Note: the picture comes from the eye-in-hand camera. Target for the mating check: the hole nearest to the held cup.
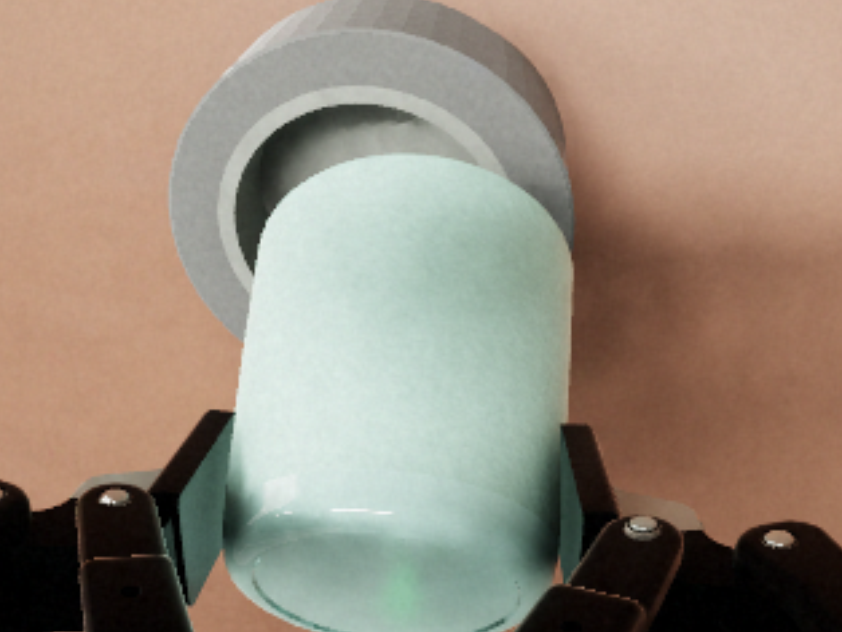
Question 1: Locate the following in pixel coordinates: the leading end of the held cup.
(414, 279)
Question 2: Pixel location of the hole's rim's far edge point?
(343, 337)
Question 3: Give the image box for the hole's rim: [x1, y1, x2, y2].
[235, 103, 501, 341]
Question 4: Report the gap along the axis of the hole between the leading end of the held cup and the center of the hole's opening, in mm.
34.3 mm
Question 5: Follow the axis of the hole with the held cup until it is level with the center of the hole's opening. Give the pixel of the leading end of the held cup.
(424, 213)
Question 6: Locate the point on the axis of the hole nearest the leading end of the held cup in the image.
(346, 297)
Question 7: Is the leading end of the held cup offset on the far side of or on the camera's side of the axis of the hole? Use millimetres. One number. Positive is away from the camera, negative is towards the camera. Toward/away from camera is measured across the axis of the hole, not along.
-9.3
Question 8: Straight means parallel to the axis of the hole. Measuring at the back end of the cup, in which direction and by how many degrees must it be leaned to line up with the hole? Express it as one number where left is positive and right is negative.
+3.4°
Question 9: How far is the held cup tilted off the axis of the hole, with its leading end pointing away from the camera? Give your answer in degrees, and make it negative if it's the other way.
-12.8
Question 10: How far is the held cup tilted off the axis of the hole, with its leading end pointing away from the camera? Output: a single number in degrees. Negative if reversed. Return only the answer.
-12.8
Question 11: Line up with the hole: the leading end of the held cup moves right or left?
Left
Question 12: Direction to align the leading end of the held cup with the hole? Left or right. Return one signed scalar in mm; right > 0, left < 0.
-14.8
